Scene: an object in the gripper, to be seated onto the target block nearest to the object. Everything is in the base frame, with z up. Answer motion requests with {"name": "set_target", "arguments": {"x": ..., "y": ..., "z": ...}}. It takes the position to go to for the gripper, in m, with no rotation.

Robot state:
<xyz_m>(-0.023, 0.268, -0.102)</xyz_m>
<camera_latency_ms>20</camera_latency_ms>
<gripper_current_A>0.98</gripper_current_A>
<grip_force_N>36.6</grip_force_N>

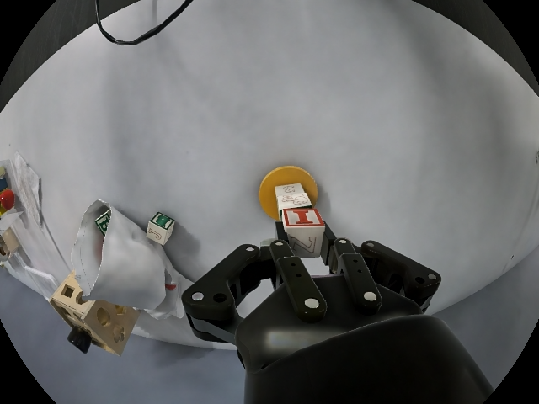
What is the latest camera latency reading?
20 ms
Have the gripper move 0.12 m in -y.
{"name": "set_target", "arguments": {"x": -0.023, "y": 0.148, "z": -0.102}}
